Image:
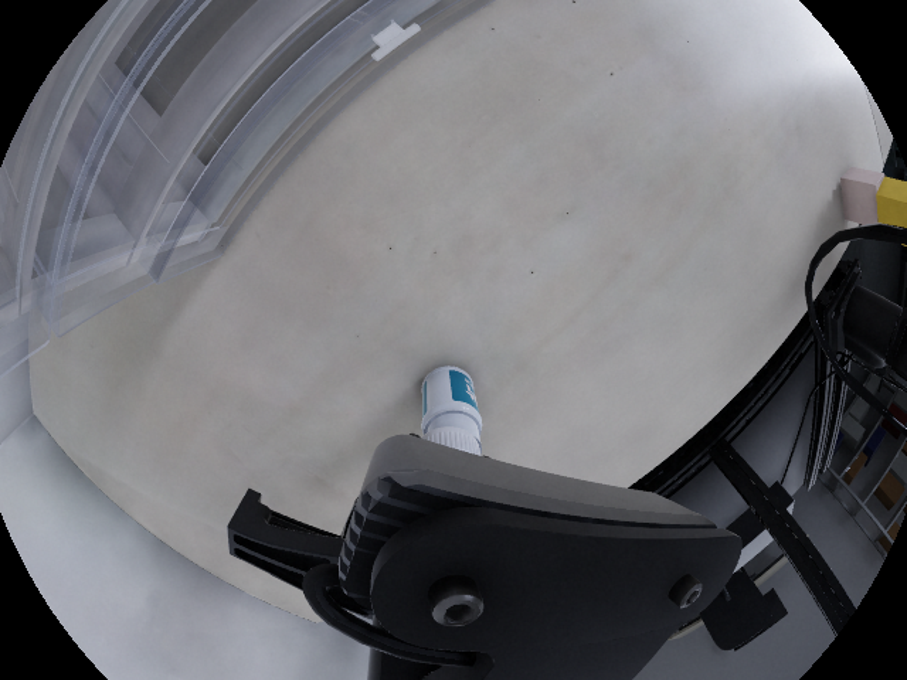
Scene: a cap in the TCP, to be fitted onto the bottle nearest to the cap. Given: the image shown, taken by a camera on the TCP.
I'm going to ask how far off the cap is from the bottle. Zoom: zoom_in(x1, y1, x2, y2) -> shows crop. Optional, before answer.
zoom_in(370, 370, 520, 520)
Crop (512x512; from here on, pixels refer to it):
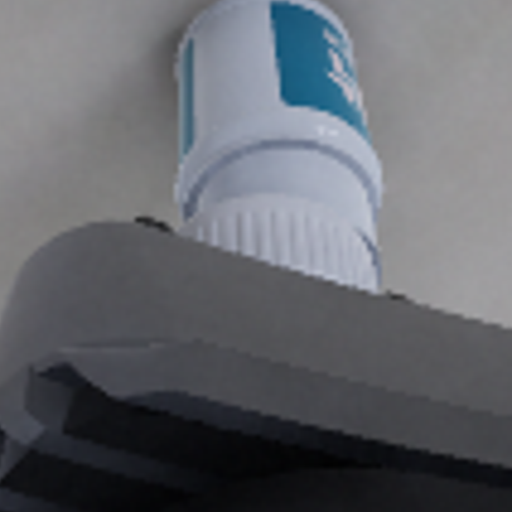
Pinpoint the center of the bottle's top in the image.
(289, 279)
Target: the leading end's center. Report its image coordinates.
(264, 278)
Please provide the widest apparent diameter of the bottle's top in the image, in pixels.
186
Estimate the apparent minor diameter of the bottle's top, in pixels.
131
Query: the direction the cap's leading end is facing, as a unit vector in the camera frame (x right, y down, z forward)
[-0.07, -0.37, 0.93]
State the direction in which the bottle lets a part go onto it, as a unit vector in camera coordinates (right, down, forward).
[-0.08, -0.42, 0.91]
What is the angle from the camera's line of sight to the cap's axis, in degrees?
41
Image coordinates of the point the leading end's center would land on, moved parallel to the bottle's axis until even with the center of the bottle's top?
(263, 272)
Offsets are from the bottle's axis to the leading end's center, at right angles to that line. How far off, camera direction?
2.2 mm too close to the camera.
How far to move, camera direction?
2.2 mm away from the camera.
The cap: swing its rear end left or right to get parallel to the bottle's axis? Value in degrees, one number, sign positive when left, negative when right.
0
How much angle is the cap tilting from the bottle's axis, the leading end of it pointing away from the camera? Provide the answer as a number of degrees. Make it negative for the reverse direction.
3
